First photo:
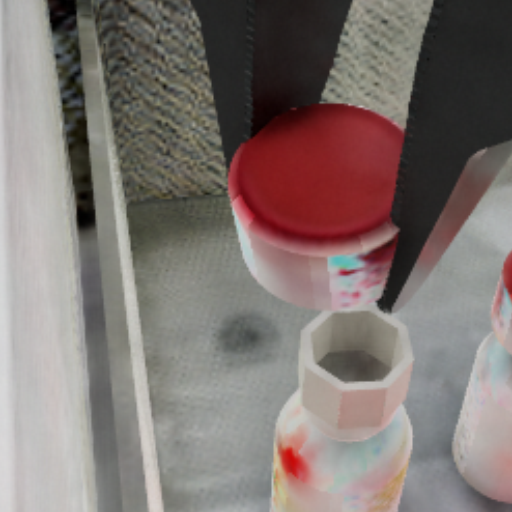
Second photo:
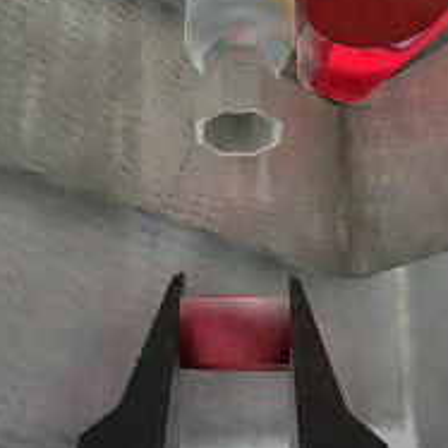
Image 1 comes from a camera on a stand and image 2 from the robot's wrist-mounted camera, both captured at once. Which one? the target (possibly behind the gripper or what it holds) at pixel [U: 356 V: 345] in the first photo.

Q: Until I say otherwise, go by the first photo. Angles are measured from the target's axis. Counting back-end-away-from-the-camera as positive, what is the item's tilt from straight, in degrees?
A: -11 degrees
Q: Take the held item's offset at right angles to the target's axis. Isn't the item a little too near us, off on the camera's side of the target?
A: Yes
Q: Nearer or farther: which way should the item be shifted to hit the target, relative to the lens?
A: Farther
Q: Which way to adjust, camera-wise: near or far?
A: Far.
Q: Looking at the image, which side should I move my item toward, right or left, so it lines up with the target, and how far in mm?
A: Right, 5.2 mm
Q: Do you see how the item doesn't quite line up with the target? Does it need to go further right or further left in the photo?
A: It needs to go further right.
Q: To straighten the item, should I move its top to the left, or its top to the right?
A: Top to the right
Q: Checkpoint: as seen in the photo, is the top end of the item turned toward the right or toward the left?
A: left
